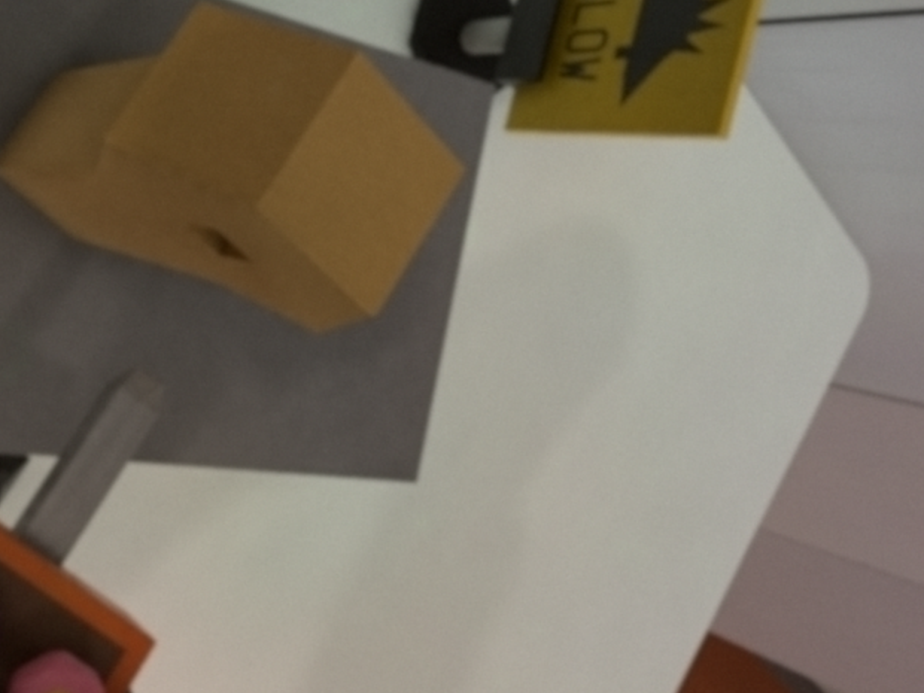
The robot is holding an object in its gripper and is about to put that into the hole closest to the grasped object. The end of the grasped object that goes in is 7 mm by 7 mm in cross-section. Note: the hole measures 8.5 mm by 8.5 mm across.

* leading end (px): (147, 376)
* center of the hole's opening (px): (218, 243)
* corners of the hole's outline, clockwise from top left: (183, 223), (216, 229), (254, 263), (219, 255)
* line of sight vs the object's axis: 82 degrees
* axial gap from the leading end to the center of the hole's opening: 22.0 mm
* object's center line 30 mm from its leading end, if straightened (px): (25, 560)
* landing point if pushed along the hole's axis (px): (229, 250)

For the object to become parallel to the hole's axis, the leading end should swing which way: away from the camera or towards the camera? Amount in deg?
towards, 2 degrees

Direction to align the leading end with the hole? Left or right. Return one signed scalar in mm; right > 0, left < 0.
-1.9

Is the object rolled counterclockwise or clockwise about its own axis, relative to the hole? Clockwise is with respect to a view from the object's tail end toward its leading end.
counterclockwise

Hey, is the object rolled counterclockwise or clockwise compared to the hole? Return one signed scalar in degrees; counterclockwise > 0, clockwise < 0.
20
